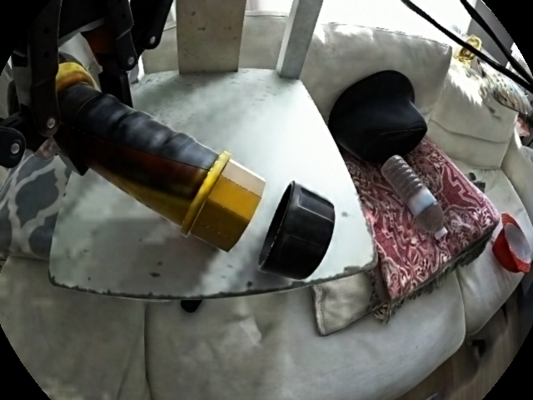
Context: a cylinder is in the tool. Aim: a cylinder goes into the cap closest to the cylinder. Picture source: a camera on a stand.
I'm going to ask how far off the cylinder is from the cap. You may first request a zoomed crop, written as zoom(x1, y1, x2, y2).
zoom(30, 0, 350, 320)
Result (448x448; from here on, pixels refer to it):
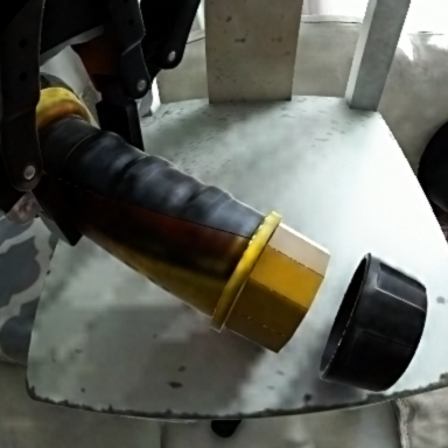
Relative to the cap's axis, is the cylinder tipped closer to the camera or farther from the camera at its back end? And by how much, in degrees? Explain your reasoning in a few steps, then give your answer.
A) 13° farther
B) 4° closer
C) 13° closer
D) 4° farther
If it were straight, the cylinder would be seen about 93° from end-on
It's seen about 80° from end-on
Its back end leans 93 - 80 = 13° closer to the camera, so its leading end points farther from the camera
Final answer: C
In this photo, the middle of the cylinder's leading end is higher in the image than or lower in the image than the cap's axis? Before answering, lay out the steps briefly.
Leading end at (299, 300), cap at (342, 314)
Gap along the axis ≈ 17.7 mm
Pushed straight in, it lands at (341, 317)
Its miss has a component of 2.9 px down in the image
Scale that way ≈ 2.56 px/mm
Offset = 2.9 / 2.56 = 1.1 mm
Final answer: lower
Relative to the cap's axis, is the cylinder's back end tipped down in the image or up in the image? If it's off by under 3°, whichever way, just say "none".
up
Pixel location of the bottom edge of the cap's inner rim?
(320, 371)
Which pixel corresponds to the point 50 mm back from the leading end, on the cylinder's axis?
(188, 239)
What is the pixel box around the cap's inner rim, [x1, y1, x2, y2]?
[320, 257, 366, 372]
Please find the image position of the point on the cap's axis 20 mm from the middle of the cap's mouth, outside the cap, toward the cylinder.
(294, 295)
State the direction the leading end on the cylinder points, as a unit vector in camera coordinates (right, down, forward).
[0.85, 0.48, 0.24]
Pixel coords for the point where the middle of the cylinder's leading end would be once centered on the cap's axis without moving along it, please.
(300, 298)
